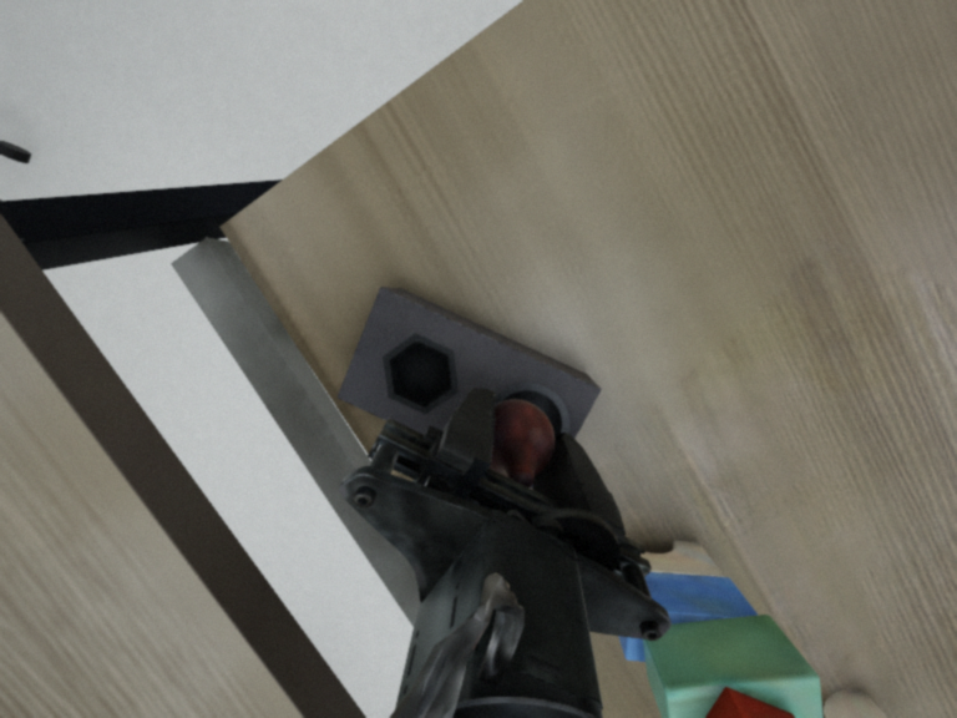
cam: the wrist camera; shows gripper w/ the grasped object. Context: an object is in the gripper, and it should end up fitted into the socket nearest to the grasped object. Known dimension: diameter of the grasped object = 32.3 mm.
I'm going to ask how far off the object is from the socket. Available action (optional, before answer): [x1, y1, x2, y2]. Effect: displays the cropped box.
[420, 310, 640, 530]
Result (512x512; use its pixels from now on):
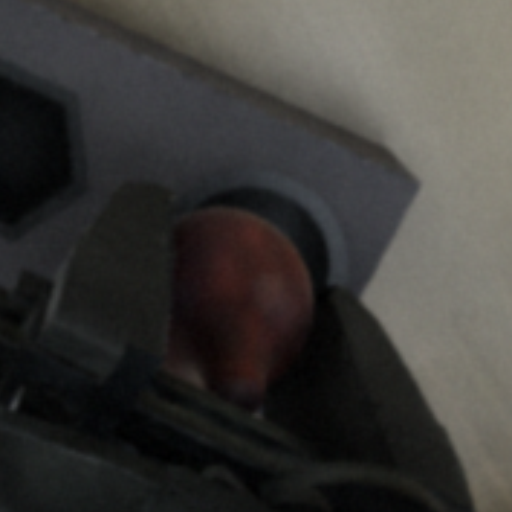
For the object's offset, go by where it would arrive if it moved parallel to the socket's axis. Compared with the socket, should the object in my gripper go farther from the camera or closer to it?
It should go farther from the camera.
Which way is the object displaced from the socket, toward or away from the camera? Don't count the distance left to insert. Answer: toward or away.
toward
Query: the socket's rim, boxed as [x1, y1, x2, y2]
[169, 187, 329, 340]
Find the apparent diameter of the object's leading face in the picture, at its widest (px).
153 px
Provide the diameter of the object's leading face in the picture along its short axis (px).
137 px
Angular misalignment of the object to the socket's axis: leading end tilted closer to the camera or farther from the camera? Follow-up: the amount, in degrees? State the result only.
closer, 8 degrees
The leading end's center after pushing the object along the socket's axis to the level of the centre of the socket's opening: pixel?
(217, 237)
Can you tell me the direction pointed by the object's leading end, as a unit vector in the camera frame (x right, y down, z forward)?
[0.02, -0.30, 0.95]
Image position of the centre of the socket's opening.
(248, 264)
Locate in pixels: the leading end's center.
(217, 275)
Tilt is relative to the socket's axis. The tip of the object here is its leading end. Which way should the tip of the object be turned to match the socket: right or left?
Right
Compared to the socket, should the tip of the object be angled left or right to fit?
Right.
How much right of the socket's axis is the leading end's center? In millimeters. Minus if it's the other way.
-6
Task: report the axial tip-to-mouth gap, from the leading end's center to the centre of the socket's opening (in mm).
24 mm
